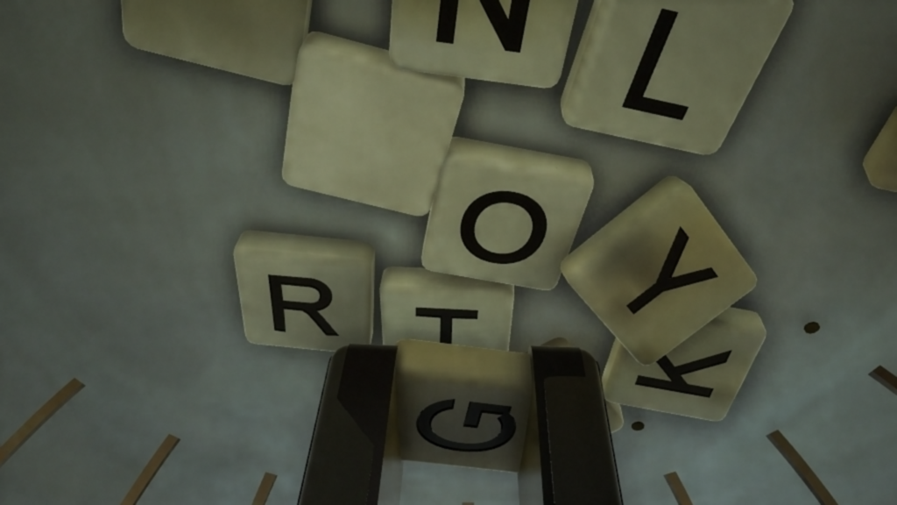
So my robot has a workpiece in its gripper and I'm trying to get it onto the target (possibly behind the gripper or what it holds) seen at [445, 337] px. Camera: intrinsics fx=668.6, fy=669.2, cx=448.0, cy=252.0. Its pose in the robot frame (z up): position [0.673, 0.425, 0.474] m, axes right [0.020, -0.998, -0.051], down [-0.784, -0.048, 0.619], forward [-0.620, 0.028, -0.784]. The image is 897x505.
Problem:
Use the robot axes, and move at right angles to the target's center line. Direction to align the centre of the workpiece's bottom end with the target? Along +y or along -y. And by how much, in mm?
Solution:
3 mm +y

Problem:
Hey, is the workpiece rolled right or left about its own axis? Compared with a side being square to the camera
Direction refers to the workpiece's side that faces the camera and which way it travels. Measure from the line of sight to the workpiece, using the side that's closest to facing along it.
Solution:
Right

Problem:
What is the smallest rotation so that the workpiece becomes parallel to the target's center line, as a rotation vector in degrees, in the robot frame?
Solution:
[-1, 4, 0]

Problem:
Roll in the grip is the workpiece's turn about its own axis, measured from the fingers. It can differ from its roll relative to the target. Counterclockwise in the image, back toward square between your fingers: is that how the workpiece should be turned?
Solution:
Yes

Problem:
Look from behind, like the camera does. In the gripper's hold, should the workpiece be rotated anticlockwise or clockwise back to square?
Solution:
It should be rotated anticlockwise by 7 degrees.

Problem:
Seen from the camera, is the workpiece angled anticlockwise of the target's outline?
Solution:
No

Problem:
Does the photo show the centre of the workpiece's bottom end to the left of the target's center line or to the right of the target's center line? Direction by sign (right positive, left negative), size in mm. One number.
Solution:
3

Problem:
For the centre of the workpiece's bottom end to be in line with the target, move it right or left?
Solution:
Left

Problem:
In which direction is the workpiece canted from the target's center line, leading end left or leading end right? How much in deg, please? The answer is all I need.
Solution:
1° left

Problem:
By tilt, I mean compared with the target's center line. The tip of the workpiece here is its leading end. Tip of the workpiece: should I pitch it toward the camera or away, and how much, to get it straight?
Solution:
Away, 4°

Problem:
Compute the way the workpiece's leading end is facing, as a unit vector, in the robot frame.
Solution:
[0.07, 0.01, -1.00]

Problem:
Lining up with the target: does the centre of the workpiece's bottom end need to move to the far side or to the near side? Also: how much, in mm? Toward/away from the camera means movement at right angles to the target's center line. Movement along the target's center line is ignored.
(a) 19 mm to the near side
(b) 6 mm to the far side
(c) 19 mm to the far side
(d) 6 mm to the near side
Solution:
b

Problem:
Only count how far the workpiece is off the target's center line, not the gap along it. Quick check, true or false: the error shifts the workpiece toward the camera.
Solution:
True
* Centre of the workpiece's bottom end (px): x=465, y=394
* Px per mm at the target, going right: 6.9
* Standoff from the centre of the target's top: 15 mm
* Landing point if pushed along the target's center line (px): x=468, y=307
